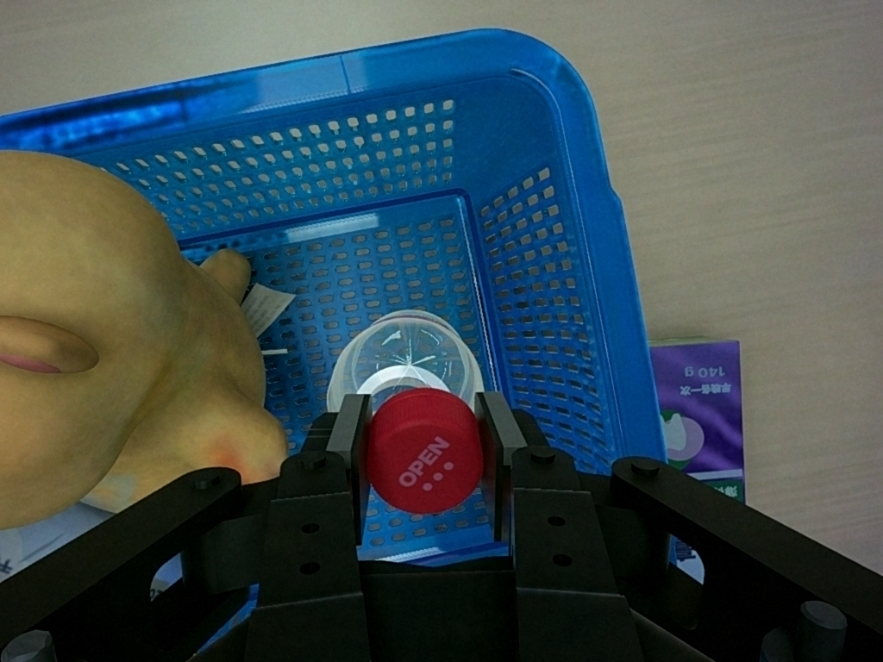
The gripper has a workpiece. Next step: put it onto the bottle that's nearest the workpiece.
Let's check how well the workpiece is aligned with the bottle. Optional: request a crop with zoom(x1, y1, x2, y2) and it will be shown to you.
zoom(320, 330, 550, 560)
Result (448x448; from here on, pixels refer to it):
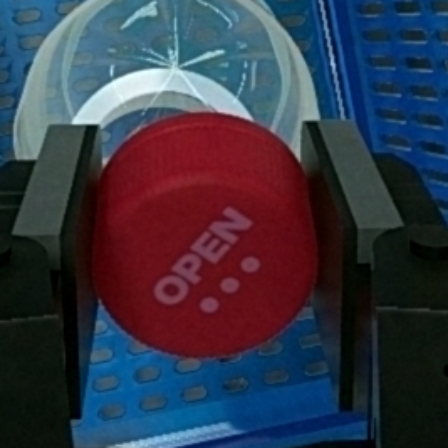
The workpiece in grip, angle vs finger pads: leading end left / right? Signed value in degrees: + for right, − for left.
0
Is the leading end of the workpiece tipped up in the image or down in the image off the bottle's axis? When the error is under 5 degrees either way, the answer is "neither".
up
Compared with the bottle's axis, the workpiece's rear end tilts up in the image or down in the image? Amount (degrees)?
20 degrees down
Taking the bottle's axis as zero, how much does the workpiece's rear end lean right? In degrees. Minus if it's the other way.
1
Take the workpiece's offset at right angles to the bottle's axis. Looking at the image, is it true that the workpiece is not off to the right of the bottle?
No
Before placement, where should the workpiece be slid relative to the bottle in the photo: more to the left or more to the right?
It should be slid more to the left.
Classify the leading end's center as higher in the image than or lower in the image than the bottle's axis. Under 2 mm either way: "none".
none
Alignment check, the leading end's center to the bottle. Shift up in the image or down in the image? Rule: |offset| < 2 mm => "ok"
ok
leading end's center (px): (202, 205)
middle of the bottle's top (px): (163, 172)
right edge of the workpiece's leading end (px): (309, 203)
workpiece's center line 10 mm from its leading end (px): (204, 249)
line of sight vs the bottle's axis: 12 degrees
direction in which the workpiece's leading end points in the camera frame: [-0.05, -0.39, 0.92]
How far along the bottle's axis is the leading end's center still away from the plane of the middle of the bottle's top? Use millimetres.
Hard to tell from nearly end-on: roughly 16 to 35 mm. A look from the side would help.
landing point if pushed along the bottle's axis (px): (201, 171)
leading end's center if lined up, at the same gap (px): (158, 207)
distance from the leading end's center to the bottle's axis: 6 mm
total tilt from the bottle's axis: 20 degrees
